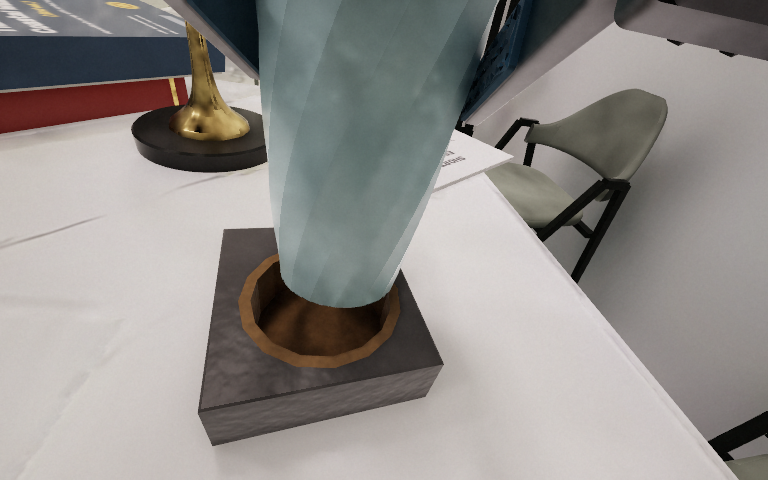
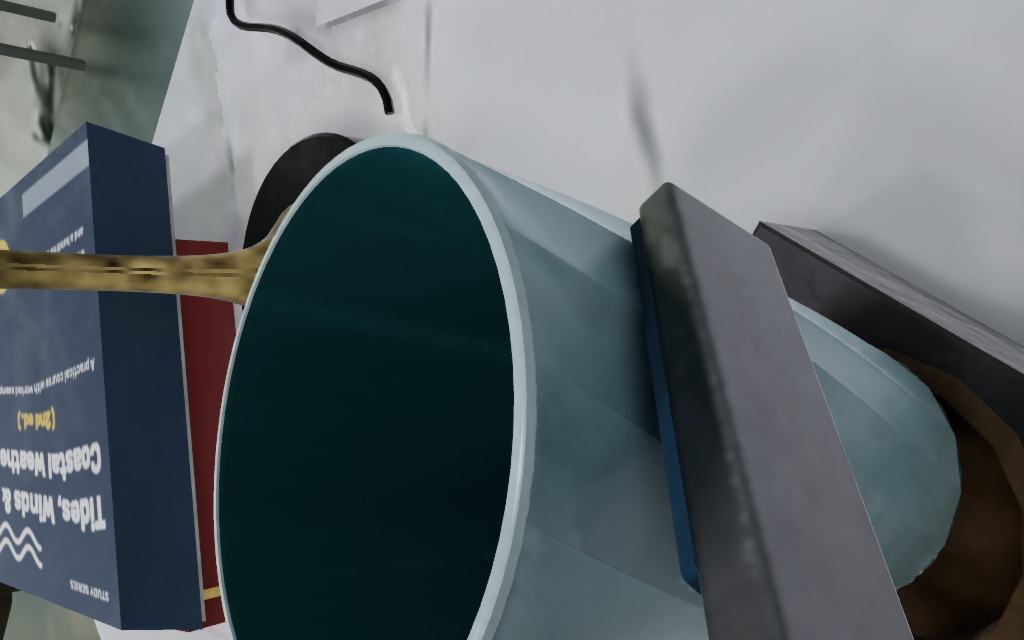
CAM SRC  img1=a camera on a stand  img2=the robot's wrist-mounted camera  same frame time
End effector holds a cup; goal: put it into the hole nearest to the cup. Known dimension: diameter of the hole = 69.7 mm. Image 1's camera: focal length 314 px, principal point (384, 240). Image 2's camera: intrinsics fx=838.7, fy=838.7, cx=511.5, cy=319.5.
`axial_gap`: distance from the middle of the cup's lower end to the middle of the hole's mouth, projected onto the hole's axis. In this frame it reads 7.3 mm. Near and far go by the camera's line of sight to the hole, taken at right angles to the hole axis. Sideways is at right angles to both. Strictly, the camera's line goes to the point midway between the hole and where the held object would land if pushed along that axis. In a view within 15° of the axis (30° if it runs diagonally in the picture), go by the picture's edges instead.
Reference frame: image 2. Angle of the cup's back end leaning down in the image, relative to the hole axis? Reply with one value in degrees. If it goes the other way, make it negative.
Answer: -11

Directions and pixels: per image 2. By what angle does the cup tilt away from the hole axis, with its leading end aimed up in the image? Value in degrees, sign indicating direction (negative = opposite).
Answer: -11

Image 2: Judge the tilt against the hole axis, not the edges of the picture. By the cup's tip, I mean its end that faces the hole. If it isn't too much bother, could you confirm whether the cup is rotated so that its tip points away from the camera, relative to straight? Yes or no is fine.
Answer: No

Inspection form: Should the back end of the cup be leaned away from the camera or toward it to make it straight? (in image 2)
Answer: The back end should be leaned 2° toward the camera.
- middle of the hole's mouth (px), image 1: (323, 294)
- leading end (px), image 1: (338, 270)
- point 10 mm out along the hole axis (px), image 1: (325, 281)
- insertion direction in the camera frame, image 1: [-0.18, 0.77, 0.62]
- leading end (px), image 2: (829, 468)
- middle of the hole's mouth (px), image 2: (855, 516)
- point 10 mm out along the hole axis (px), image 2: (837, 524)
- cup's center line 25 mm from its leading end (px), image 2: (765, 464)
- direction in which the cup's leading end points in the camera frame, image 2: [0.77, 0.15, 0.62]
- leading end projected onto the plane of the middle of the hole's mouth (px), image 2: (842, 464)
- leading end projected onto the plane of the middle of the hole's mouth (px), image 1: (337, 280)
